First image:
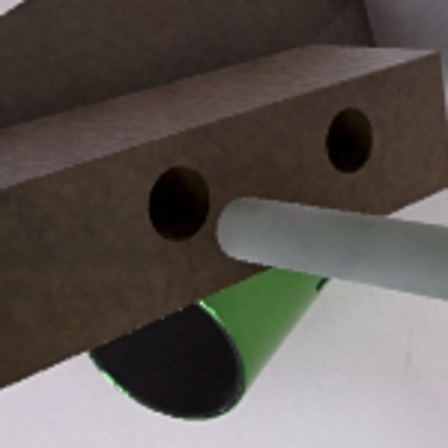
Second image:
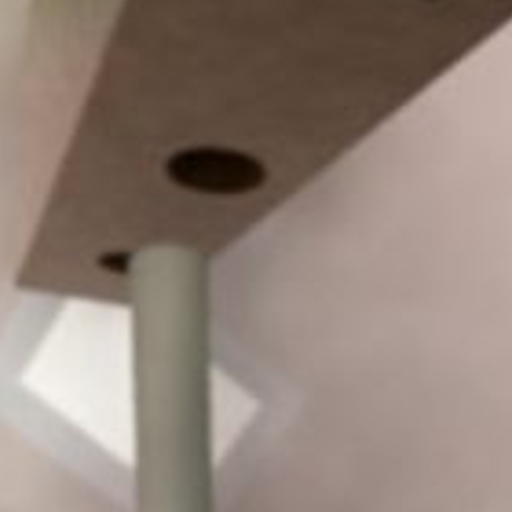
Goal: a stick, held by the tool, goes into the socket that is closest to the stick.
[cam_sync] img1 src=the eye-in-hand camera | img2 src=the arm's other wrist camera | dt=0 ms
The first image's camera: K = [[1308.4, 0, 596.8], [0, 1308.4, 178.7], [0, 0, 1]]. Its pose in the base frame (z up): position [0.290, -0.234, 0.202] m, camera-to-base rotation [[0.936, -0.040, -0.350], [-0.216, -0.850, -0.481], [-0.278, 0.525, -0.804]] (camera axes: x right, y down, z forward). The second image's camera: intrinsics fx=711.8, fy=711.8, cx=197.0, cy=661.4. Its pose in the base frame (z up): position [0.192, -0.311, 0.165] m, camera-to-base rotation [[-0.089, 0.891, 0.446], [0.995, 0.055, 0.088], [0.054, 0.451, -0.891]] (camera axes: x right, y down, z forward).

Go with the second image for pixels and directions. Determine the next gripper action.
Swing the stick's tail end 5° left and 7° to the far side, pivoting on its leading end. Move the stick 4.1 mm right and 1.8 mm to the near side. Then slide it straight in.
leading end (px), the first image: (241, 228)
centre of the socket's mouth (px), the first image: (179, 203)
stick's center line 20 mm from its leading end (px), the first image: (340, 244)
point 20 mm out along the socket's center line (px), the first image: (292, 219)
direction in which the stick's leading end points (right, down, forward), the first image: [-0.76, -0.07, 0.65]
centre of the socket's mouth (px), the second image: (216, 172)
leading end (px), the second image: (168, 259)
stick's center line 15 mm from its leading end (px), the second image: (172, 413)
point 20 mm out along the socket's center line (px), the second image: (200, 392)
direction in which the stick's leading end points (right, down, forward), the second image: [-0.02, -0.99, -0.11]
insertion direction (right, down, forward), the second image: [0.07, -0.97, -0.22]
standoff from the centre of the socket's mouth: 7.4 mm
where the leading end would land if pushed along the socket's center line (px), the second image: (173, 176)
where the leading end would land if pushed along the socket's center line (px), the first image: (201, 221)
